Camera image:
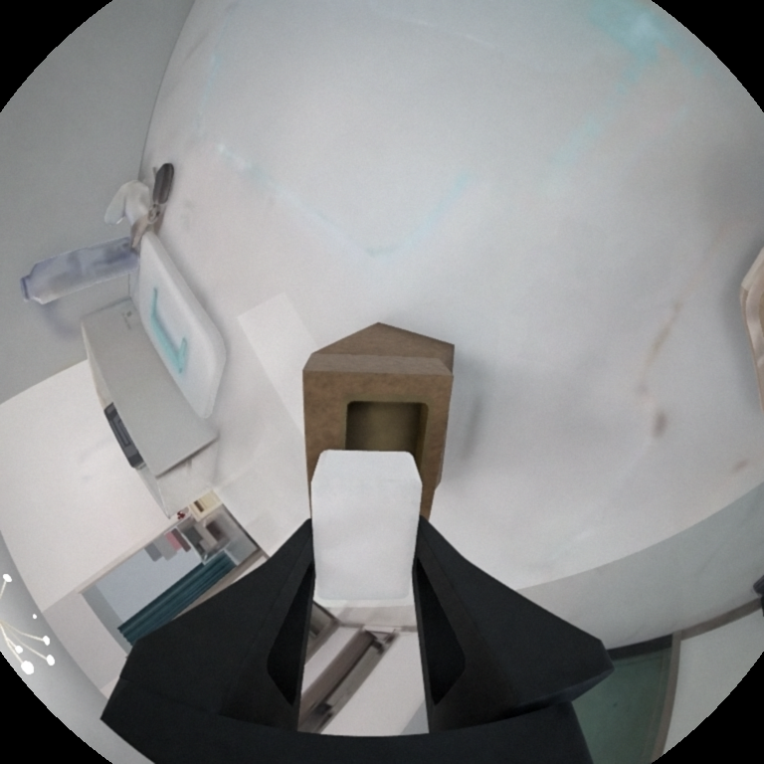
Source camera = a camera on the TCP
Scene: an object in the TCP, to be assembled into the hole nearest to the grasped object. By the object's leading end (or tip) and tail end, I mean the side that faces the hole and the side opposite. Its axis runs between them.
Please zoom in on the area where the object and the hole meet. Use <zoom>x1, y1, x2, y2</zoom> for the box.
<zoom>250, 360, 520, 630</zoom>
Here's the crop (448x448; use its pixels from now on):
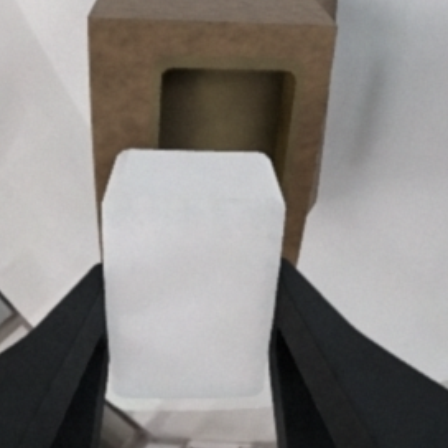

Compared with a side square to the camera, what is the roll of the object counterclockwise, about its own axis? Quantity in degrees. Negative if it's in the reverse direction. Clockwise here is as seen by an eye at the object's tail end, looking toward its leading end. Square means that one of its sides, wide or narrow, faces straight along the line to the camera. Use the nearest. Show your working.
Across its leading end, its midline runs from [116, 251] to [260, 254]
Square to the camera, that would run from [116, 252] to [260, 253]
So it's rolled about 1° clockwise
Answer: -1

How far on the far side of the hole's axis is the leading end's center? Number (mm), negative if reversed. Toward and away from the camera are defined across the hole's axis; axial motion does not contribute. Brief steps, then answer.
Leading end at [188, 254], hole at [220, 162]
Gap along the axis ≈ 31.4 mm
Pushed straight in, it lands at [185, 177]
Its miss has a component of 12.3 px away from the camera
Scale that way ≈ 2.96 px/mm
Offset = 12.3 / 2.96 = 4.2 mm
Answer: 4.2

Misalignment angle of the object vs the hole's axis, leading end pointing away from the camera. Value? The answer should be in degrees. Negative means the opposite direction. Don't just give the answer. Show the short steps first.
If it were straight, the object would be seen about 43° from end-on
It's seen about 34° from end-on
Its tail end leans 43 - 34 = 9° toward the camera, so its leading end points away from the camera
Answer: 9

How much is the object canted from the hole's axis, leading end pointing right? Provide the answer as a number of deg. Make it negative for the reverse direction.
1

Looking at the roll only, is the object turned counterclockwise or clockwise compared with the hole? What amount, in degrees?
Counterclockwise, 1°

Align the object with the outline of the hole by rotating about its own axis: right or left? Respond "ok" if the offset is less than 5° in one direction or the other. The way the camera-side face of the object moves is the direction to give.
ok

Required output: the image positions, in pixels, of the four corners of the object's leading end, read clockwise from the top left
[112, 146], [269, 150], [253, 337], [121, 334]

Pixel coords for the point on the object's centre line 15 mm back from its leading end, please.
[188, 293]

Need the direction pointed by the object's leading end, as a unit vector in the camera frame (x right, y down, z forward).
[-0.05, -0.18, 0.98]

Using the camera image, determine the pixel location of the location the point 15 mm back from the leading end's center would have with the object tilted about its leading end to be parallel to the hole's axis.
[190, 301]
